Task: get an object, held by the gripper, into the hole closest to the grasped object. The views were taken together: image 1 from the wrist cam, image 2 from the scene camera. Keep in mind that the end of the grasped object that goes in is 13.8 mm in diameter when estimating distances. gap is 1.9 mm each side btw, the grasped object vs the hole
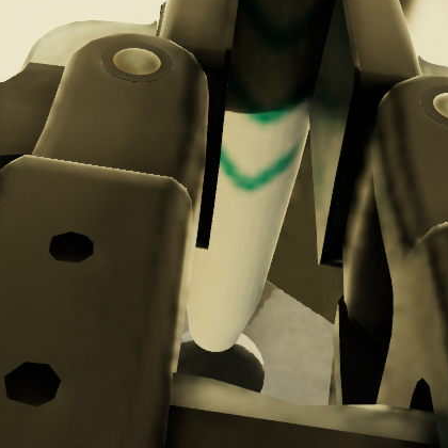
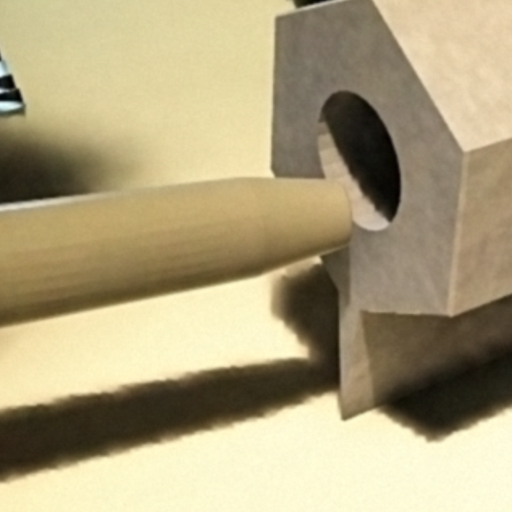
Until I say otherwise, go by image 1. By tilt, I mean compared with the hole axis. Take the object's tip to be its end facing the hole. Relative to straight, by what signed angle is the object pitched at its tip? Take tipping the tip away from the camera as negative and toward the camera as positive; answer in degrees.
-5°
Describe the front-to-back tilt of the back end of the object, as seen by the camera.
Leaning toward the camera
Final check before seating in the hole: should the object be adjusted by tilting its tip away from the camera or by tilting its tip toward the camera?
It should be adjusted by tilting its tip 5° toward the camera.
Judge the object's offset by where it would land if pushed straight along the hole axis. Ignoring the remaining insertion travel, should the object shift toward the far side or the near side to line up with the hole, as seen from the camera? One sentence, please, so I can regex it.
It should shift toward the near side.
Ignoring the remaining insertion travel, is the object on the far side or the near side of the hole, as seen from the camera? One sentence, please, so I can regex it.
It is on the far side.
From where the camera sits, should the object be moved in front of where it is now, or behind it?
in front
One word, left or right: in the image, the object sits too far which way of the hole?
right
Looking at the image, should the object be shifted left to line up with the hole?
Yes
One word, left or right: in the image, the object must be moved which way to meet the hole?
left
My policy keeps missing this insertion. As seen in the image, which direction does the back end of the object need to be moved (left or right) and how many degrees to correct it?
Left, 12 degrees
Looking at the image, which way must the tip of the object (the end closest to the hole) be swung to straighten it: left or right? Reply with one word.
right
